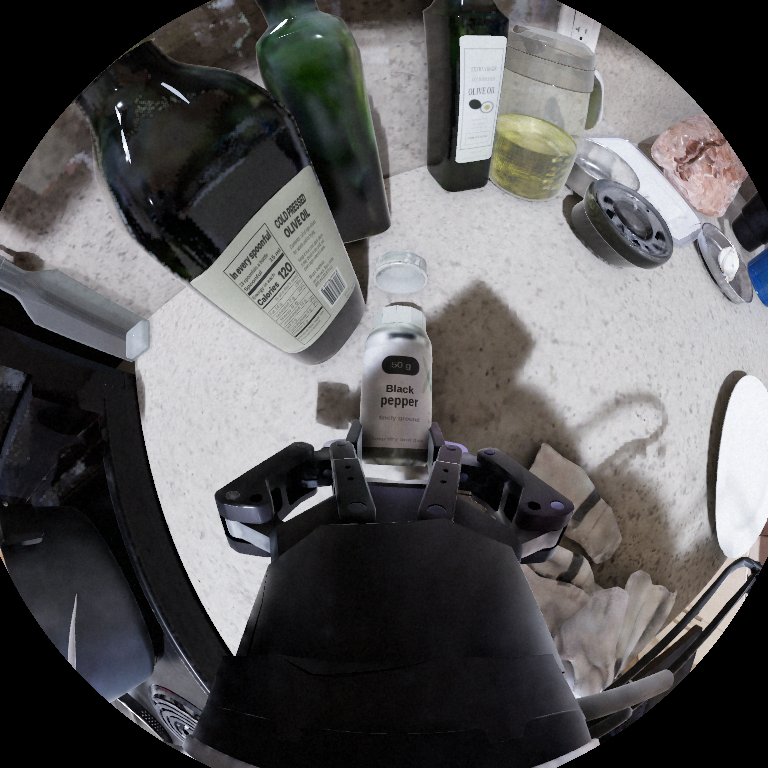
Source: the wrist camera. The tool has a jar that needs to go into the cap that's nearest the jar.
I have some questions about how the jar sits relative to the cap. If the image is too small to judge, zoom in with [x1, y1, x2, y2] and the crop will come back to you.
[210, 200, 510, 500]
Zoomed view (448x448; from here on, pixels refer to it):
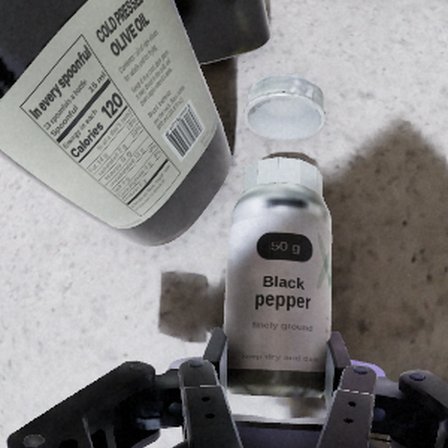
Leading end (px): (282, 177)
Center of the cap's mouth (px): (284, 119)
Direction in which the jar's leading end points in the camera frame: [0.05, -0.96, 0.26]
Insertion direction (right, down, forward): [0.05, -0.97, 0.25]
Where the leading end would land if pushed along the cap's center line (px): (284, 114)
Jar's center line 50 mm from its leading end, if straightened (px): (278, 281)
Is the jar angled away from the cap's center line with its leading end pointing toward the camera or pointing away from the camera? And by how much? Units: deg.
Away, 0.6 degrees
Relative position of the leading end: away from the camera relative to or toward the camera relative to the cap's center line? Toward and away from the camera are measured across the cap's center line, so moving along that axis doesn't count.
Toward
